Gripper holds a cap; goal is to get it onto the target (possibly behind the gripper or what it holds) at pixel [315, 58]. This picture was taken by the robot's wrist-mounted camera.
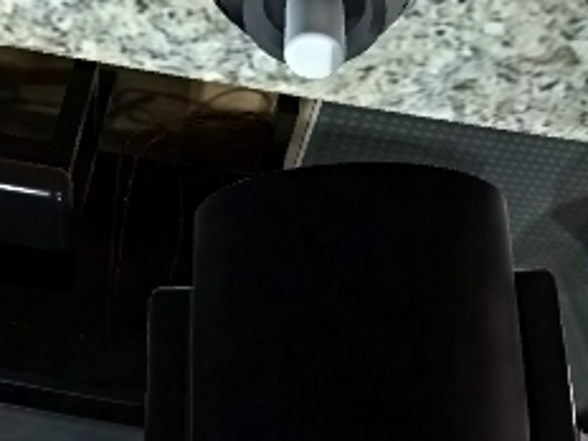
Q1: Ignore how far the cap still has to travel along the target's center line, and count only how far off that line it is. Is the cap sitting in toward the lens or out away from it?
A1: out
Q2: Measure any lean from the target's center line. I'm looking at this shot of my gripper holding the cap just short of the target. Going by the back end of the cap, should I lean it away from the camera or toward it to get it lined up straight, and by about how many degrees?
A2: Toward the camera, 19°
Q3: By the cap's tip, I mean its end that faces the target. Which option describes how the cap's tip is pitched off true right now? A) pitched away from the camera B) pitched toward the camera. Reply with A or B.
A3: B
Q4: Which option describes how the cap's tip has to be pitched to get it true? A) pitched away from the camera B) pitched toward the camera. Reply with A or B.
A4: A
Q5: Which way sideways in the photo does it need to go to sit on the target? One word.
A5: left
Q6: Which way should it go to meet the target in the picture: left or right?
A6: Left
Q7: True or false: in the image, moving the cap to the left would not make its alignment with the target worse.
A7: True
